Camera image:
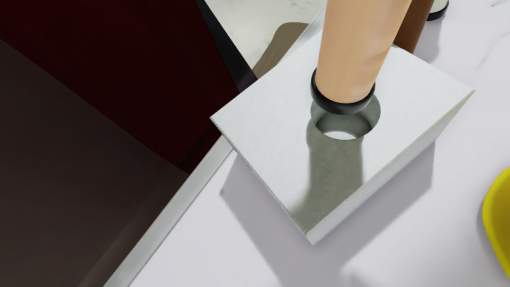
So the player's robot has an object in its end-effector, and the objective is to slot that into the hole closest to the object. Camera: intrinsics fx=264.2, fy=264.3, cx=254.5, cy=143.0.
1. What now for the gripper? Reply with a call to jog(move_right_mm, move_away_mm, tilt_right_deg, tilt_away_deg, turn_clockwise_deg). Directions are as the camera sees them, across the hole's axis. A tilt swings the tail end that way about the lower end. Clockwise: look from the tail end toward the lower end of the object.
jog(1.7, 0.3, -10, -1, 0)
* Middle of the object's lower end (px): [340, 90]
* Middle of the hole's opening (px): [344, 109]
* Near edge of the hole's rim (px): [342, 139]
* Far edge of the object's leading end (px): [341, 67]
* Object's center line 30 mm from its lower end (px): [371, 2]
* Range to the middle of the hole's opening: 9.7 cm
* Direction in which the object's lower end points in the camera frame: [0.07, 0.43, 0.90]
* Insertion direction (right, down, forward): [0.25, 0.42, 0.87]
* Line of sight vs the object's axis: 38°
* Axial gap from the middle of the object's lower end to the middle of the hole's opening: 11 mm
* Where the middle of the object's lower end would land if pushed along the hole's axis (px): [338, 110]
